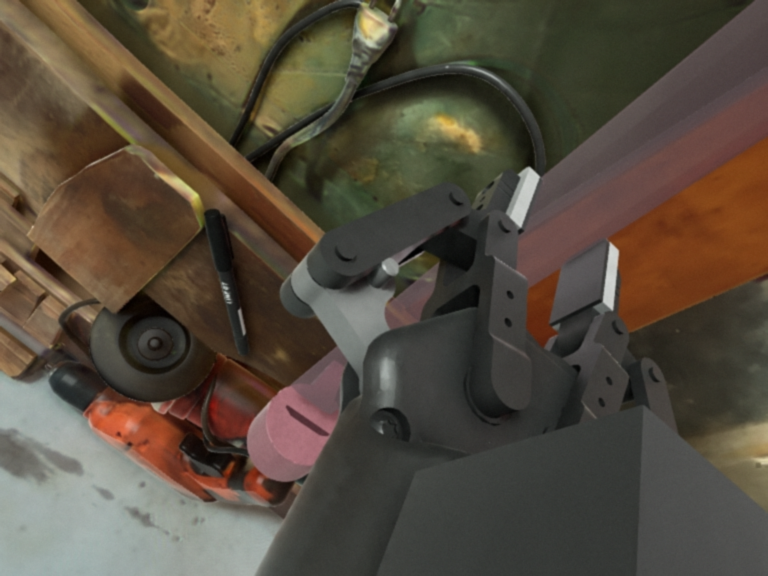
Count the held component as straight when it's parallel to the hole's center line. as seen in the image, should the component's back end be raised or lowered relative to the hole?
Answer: it should be raised.

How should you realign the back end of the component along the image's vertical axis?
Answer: Tilt it up

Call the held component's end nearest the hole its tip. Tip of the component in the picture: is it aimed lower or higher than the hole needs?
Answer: higher

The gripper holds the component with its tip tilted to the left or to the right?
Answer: The tip is tilted to the left.

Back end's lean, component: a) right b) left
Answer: a

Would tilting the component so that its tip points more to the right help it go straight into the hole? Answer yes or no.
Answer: yes

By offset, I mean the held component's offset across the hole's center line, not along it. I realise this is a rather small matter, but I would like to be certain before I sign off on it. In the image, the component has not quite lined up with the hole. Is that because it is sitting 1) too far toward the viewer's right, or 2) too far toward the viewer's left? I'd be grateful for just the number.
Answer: 2

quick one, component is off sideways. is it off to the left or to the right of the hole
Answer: to the left

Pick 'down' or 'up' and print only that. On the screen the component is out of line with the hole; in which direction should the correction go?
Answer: down

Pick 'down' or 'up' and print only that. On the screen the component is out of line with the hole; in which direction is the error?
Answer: up
